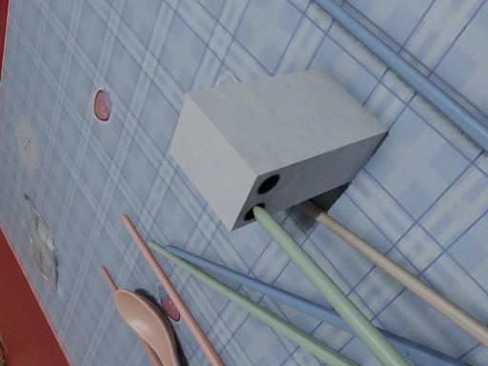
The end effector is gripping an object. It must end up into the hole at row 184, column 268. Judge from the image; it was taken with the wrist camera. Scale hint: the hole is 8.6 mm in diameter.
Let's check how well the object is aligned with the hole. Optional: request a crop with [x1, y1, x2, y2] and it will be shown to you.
[190, 160, 310, 280]
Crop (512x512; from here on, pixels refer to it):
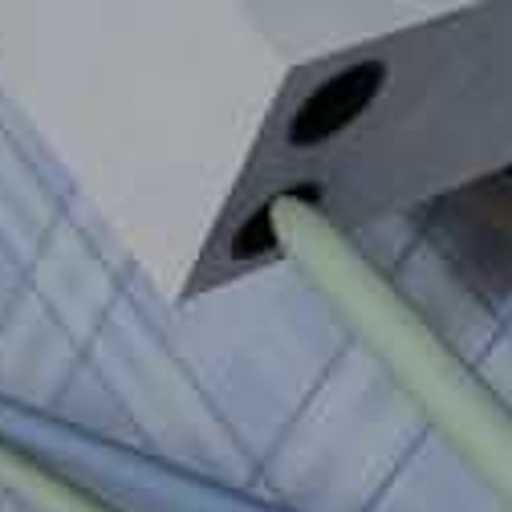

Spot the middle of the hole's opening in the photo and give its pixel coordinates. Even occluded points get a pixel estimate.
(336, 104)

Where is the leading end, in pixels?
(275, 199)

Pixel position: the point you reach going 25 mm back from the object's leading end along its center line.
(467, 413)

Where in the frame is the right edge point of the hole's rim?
(377, 70)

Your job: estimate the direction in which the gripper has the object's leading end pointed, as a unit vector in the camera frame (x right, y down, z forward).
[-0.59, -0.65, 0.48]

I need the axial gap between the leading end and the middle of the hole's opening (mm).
2 mm

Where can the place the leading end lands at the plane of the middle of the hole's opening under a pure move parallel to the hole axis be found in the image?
(265, 187)

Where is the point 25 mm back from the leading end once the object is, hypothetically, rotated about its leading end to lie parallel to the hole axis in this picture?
(460, 426)

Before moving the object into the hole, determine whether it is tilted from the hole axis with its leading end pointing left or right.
left

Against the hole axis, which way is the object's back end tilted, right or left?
right

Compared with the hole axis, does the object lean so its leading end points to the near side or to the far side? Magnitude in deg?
far side, 4 deg

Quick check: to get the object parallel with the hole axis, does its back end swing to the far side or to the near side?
far side

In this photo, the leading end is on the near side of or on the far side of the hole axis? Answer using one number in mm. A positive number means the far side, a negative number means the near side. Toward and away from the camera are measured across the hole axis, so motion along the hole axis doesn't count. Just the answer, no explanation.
4

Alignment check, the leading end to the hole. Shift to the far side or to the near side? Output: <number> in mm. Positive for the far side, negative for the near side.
-4
